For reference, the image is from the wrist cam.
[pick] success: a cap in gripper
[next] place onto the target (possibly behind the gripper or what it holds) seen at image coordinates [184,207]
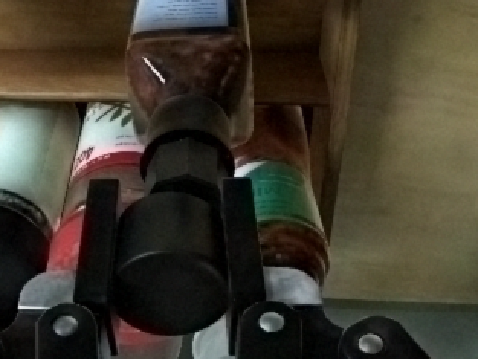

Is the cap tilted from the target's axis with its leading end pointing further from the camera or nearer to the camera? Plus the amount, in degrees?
1° further
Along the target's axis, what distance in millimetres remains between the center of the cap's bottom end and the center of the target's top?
15.0 mm
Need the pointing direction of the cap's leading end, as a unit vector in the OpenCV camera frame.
[-0.08, -0.51, 0.86]
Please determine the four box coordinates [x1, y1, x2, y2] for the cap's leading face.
[115, 191, 225, 275]
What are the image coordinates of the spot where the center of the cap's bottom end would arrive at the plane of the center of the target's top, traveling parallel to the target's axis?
[173, 195]
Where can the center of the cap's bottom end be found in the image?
[170, 235]
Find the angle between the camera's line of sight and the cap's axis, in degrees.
41
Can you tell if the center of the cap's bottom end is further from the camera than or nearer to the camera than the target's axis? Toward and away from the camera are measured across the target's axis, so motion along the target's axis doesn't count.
nearer
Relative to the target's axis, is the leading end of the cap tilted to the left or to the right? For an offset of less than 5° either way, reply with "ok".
ok
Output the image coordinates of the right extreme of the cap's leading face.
[226, 236]
